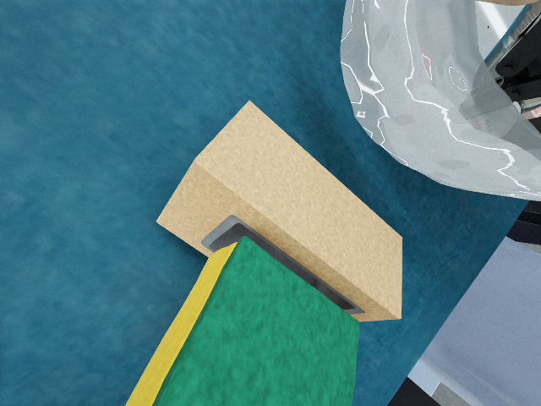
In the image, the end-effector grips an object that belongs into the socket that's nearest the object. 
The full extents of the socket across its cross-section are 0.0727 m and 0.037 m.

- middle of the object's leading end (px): (283, 285)
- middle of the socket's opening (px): (278, 276)
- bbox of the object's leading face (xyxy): [210, 232, 360, 322]
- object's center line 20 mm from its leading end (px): (269, 328)
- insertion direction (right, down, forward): [0.34, -0.69, 0.64]
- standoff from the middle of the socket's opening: 6.5 mm
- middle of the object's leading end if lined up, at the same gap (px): (274, 287)
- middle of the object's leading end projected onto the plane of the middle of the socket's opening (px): (288, 273)
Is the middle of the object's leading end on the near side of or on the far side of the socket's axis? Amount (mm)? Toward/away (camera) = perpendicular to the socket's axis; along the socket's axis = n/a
6.3 mm to the near side
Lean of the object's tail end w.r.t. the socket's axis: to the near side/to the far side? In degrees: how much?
0.1° to the near side
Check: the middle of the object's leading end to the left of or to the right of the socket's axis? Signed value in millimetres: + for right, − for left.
3.8
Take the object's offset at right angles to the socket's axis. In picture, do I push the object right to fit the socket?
No
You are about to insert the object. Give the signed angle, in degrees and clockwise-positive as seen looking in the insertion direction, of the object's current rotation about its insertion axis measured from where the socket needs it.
+2.9°
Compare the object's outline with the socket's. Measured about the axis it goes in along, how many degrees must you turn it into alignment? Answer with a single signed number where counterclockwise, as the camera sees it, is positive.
+2.9 degrees
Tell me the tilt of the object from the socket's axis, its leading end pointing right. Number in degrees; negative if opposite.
-0.7
